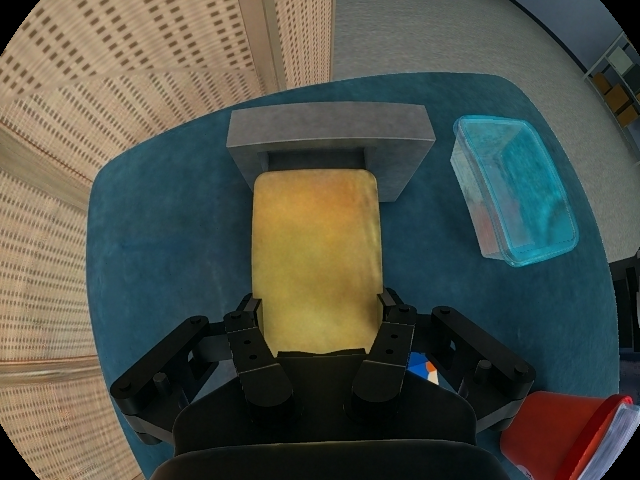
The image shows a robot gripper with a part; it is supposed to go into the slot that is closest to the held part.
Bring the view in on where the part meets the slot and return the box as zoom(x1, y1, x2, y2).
zoom(140, 110, 510, 480)
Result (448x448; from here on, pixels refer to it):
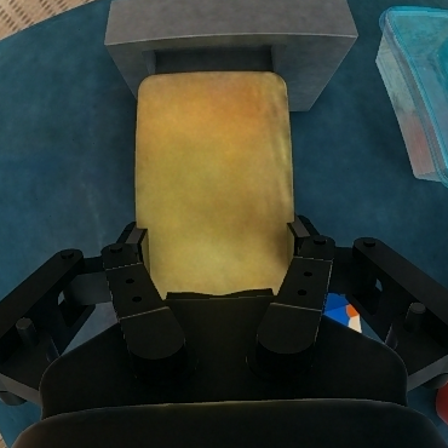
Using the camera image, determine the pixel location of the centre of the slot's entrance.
(214, 64)
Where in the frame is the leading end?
(211, 83)
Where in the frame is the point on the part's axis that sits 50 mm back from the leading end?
(214, 181)
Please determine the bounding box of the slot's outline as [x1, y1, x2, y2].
[139, 44, 287, 83]
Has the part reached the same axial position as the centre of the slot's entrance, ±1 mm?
No
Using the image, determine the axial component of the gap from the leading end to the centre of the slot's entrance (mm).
11.6 mm
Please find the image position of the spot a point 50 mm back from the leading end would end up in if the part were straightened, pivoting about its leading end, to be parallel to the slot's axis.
(215, 180)
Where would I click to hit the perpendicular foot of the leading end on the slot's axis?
(215, 83)
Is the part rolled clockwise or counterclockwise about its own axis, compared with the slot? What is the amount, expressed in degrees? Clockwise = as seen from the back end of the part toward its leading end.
0°
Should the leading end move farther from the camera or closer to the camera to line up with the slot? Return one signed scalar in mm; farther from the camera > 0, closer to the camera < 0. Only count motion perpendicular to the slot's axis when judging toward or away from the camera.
-0.2
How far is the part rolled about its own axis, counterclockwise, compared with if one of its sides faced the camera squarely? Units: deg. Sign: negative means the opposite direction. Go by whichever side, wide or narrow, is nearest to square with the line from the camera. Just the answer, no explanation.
0
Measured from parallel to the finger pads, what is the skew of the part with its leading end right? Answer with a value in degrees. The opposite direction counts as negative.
0
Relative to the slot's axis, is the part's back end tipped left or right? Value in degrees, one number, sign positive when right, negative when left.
-1
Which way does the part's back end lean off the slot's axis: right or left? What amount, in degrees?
Left, 1°
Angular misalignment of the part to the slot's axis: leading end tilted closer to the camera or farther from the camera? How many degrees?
Closer, 5°
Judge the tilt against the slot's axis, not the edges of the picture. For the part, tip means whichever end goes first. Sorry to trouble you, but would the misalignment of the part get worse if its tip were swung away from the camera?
No
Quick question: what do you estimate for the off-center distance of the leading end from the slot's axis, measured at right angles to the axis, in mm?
2.2 mm
